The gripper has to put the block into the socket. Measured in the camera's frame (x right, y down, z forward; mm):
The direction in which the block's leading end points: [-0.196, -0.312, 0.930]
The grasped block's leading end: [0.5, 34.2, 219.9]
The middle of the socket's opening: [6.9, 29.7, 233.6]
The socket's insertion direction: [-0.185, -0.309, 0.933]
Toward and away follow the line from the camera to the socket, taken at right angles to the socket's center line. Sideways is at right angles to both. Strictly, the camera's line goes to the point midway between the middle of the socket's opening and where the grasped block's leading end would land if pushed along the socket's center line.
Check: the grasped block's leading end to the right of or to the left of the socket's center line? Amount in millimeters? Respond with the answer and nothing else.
8 mm left

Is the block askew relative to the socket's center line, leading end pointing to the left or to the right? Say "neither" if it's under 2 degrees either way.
neither

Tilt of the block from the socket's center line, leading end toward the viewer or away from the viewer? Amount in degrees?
0 degrees

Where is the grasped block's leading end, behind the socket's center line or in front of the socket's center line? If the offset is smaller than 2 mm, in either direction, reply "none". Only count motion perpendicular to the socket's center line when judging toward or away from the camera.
in front
